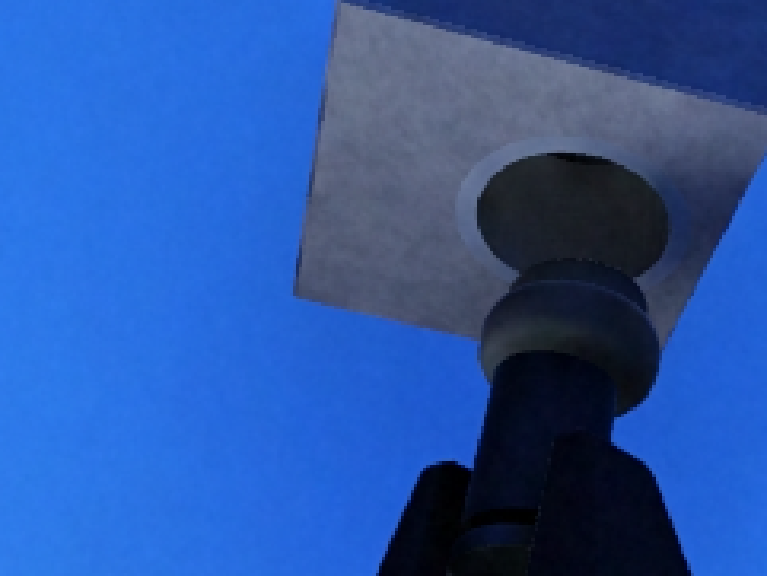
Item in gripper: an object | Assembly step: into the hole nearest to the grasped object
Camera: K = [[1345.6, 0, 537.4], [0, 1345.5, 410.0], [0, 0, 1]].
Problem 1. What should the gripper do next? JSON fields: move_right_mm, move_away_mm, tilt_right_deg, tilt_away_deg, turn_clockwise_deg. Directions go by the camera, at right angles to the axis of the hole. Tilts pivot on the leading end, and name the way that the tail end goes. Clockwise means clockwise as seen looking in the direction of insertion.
{"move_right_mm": -1.5, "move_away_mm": -2.1, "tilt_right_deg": 1, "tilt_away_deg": 0, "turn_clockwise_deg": 0}
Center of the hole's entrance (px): (573, 224)
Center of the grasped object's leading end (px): (579, 296)
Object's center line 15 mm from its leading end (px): (562, 408)
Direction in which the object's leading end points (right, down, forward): [0.13, -0.80, 0.59]
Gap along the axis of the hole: 9 mm
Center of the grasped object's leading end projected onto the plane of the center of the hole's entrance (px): (585, 238)
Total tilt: 2°
